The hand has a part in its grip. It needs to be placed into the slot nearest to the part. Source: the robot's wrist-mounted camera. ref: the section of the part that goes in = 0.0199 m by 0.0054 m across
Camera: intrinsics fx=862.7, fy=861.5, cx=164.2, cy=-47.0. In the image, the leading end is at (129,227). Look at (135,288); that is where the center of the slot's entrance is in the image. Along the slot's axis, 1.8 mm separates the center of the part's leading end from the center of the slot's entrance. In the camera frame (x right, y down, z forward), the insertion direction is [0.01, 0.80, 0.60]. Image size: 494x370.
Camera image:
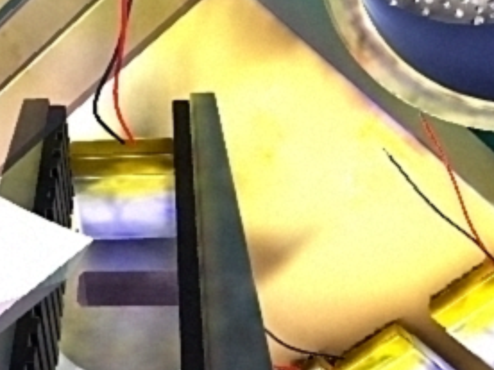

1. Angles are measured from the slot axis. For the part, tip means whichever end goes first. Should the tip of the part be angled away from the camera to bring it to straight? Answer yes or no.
no
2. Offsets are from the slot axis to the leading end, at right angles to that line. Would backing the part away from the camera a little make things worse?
Yes
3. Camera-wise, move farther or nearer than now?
Nearer
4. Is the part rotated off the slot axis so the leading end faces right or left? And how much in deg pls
right, 1°
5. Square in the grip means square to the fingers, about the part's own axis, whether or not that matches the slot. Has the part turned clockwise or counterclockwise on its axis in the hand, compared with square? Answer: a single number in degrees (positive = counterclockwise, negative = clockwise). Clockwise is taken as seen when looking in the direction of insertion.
0
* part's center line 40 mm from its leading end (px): (118,109)
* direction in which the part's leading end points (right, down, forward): [0.02, 0.72, 0.69]
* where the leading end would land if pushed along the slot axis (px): (130,233)
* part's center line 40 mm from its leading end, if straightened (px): (122,86)
